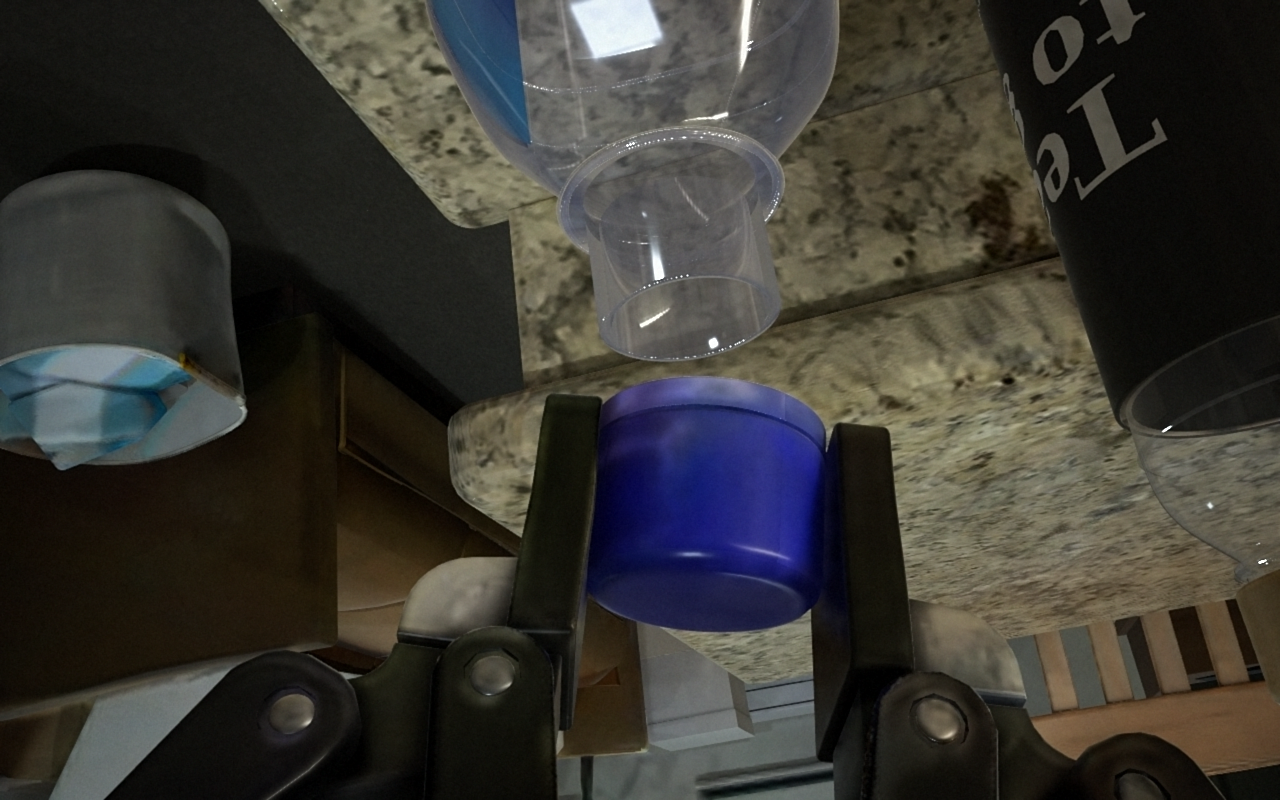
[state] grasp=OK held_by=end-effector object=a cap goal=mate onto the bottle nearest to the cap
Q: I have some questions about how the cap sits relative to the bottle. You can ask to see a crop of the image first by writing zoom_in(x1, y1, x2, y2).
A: zoom_in(490, 170, 950, 630)
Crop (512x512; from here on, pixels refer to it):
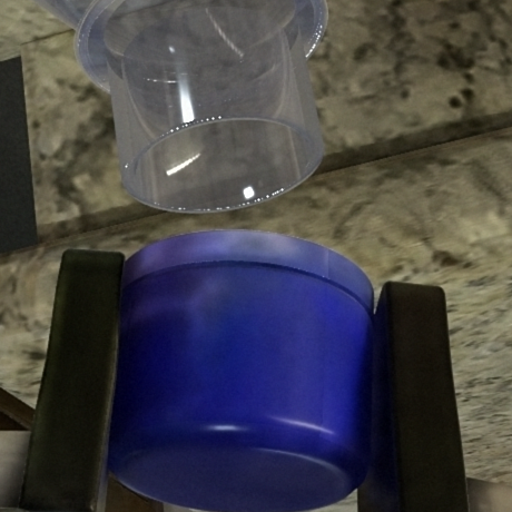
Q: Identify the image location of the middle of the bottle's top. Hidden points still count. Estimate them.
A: (222, 166)
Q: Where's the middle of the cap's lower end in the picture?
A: (243, 292)
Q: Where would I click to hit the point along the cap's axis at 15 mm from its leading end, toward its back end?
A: (236, 410)
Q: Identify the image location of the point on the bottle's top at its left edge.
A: (121, 183)
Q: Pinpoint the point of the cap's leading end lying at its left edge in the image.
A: (117, 290)
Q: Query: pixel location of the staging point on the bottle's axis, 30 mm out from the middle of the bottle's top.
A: (261, 397)
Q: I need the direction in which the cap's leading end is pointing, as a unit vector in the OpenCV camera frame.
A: [0.08, -0.88, 0.47]
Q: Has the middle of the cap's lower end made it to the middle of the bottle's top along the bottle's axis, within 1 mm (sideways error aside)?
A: No
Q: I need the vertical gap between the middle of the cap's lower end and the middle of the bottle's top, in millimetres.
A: 16.2
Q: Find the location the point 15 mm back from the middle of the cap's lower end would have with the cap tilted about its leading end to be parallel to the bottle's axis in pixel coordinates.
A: (263, 412)
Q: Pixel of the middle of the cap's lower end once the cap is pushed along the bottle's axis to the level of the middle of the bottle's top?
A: (224, 172)
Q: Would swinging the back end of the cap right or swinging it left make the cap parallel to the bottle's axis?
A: Right
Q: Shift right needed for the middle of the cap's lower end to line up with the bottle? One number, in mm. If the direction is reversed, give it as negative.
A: 0.0
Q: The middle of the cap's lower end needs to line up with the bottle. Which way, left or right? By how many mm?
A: 0.0 mm
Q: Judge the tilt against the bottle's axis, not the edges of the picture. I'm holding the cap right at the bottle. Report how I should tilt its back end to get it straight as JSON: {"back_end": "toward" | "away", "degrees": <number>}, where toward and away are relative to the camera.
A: {"back_end": "away", "degrees": 5}
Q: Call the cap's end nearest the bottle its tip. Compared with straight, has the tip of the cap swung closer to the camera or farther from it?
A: farther
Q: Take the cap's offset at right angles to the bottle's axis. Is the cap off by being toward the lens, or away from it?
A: Away from the lens, 1.8 mm.
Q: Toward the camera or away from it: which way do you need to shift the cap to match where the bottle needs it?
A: Toward
